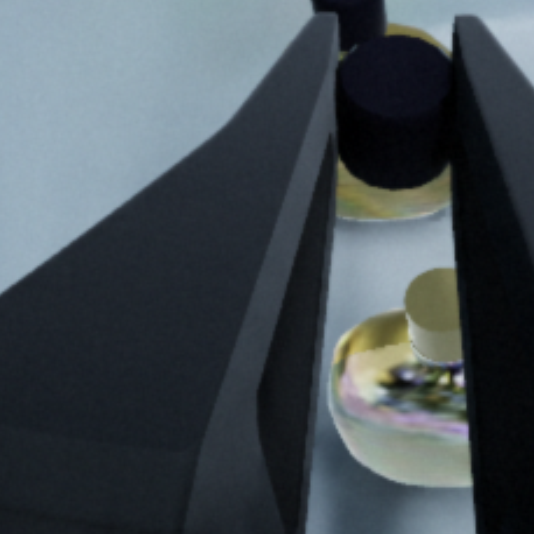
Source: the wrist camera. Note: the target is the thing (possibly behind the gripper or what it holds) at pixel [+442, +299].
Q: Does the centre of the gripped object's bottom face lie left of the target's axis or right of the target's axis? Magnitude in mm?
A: Left, 2.9 mm

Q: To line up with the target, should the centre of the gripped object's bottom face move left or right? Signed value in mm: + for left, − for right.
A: -2.9

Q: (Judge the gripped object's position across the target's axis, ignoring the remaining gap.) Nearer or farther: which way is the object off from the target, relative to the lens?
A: Farther

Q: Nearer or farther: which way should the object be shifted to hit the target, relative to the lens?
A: Nearer

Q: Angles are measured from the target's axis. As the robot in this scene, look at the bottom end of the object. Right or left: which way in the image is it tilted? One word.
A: left

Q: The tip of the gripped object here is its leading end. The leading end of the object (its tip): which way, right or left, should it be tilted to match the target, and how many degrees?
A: Right, 6°

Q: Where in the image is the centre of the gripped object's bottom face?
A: (395, 144)

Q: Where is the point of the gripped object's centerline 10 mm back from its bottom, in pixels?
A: (396, 95)

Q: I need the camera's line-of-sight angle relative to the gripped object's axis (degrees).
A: 37 deg

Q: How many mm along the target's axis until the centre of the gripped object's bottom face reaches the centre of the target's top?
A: 33.2 mm

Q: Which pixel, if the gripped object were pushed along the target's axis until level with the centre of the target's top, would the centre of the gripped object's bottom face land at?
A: (417, 268)

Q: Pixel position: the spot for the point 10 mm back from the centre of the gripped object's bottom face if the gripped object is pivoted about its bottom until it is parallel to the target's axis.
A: (387, 96)
